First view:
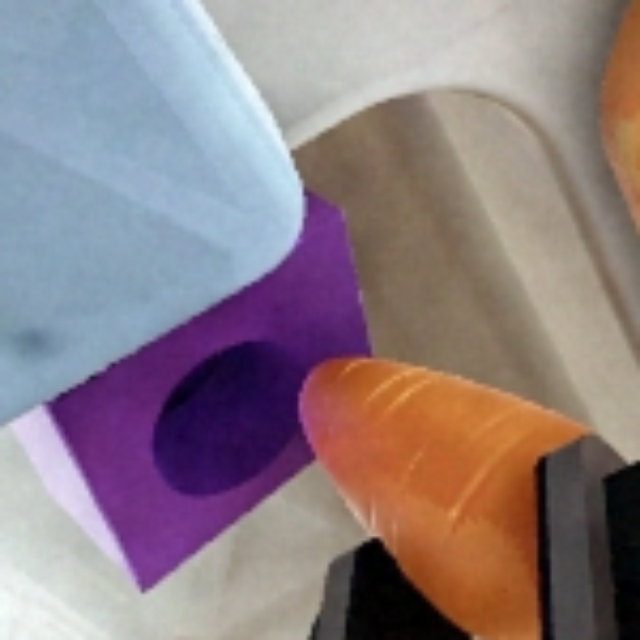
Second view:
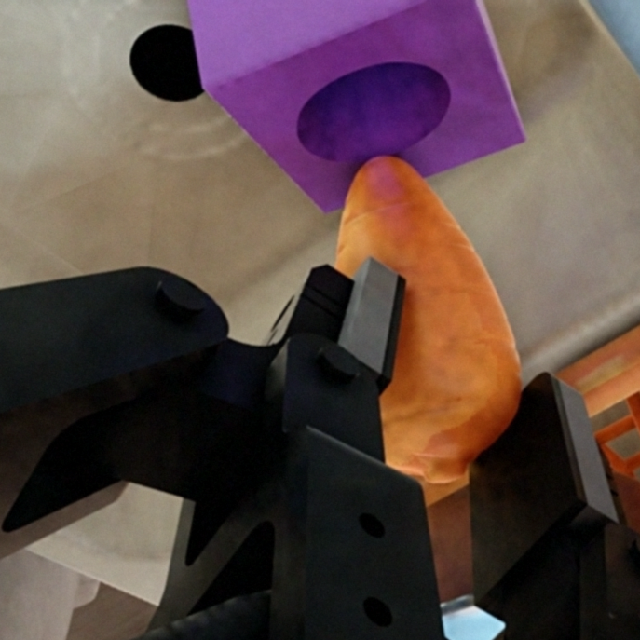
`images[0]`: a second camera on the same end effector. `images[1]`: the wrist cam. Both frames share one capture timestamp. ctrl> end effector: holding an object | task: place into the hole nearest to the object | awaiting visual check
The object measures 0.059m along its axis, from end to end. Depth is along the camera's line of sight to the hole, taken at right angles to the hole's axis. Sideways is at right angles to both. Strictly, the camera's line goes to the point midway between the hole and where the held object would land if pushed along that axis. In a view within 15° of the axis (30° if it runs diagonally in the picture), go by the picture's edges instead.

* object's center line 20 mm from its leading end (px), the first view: (406, 446)
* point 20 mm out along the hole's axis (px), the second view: (400, 220)
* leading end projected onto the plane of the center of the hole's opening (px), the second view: (381, 158)

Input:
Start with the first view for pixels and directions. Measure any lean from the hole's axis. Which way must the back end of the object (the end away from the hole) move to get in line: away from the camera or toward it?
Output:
Toward it
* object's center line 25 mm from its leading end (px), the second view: (409, 288)
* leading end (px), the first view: (311, 382)

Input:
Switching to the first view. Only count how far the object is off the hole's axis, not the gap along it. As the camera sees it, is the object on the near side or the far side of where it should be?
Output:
the far side

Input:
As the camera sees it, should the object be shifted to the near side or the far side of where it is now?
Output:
the near side
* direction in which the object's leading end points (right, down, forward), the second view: [-0.19, -0.94, 0.27]
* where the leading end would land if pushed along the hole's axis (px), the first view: (310, 381)
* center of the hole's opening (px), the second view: (374, 116)
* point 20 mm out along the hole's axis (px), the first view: (321, 490)
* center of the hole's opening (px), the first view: (235, 418)
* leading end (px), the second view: (382, 160)
